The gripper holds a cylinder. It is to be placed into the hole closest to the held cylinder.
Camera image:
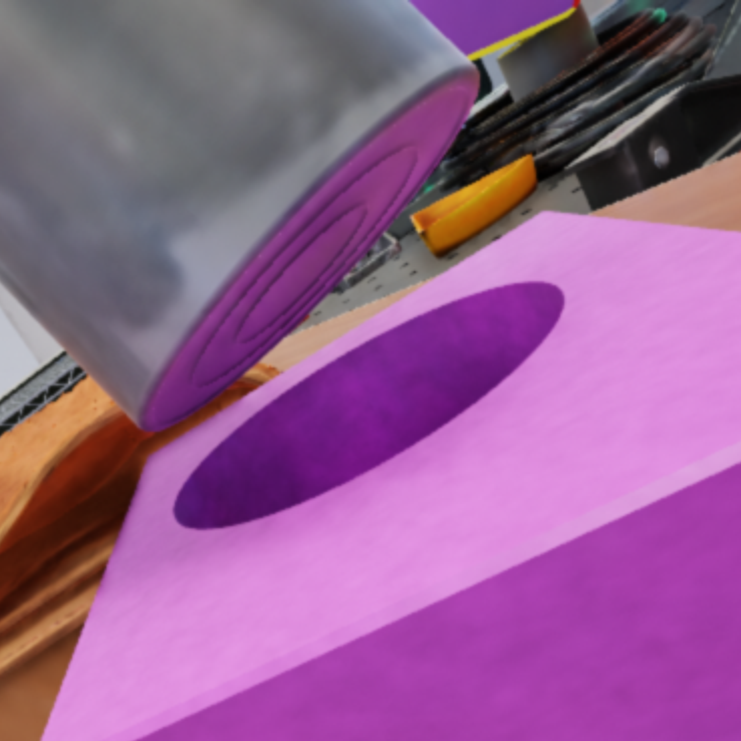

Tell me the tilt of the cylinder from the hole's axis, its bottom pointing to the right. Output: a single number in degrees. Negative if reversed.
14

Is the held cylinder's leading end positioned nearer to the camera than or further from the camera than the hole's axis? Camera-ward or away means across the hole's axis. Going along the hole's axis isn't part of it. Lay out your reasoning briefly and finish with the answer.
Bottom at [300, 279], hole at [344, 404]
Gap along the axis ≈ 14.3 mm
Pushed straight in, it lands at [369, 400]
Its miss has a component of 8.4 px nearer to the camera
Scale that way ≈ 2.53 px/mm
Offset = 8.4 / 2.53 = 3.3 mm
Final answer: Nearer

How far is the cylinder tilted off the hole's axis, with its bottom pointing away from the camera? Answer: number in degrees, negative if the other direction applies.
-18
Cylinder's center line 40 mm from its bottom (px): [32, 10]
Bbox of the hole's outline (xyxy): [174, 281, 564, 529]
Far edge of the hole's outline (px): [324, 365]
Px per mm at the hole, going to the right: 9.8
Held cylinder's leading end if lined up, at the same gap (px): [278, 290]
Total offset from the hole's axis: 4.1 mm
